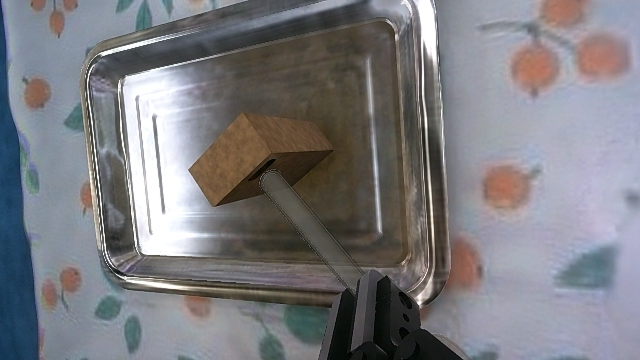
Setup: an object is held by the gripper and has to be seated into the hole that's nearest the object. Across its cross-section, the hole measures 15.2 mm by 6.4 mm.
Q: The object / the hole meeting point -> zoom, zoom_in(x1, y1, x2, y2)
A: zoom_in(230, 130, 360, 260)
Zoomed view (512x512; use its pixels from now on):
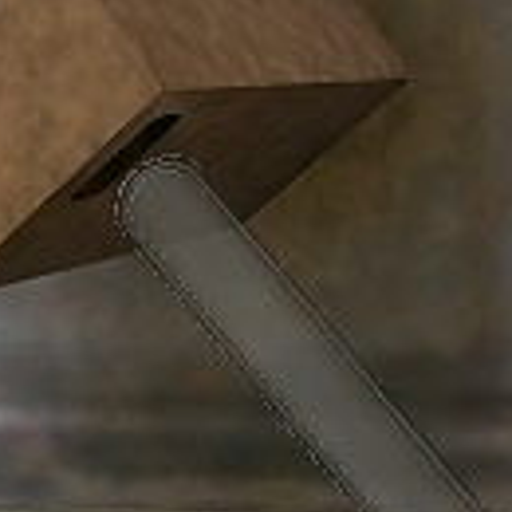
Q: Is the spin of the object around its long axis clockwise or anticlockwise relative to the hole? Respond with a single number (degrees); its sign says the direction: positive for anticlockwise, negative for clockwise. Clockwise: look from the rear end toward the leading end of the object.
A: -25
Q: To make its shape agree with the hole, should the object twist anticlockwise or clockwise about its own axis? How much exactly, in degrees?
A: 25 deg anticlockwise
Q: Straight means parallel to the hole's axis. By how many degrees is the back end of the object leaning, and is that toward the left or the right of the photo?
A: 5°, toward the right.
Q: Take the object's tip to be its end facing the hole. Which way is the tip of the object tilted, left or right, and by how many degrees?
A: Left, 5 degrees
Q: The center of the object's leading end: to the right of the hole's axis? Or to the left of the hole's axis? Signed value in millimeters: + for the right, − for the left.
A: 0.1
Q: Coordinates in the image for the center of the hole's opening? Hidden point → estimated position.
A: [126, 157]
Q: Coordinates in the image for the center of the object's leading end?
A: [136, 170]
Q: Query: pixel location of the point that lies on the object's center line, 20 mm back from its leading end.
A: [255, 310]
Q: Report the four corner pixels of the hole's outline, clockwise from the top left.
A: [64, 202], [157, 115], [188, 112], [97, 196]
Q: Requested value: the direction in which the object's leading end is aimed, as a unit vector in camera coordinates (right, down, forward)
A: [-0.65, -0.75, 0.13]
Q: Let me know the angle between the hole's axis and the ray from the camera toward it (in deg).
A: 74
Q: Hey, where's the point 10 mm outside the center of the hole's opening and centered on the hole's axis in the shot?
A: [178, 231]
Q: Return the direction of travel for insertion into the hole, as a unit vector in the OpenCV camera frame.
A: [-0.58, -0.80, 0.16]
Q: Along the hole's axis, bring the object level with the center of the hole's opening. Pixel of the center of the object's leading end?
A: [126, 156]
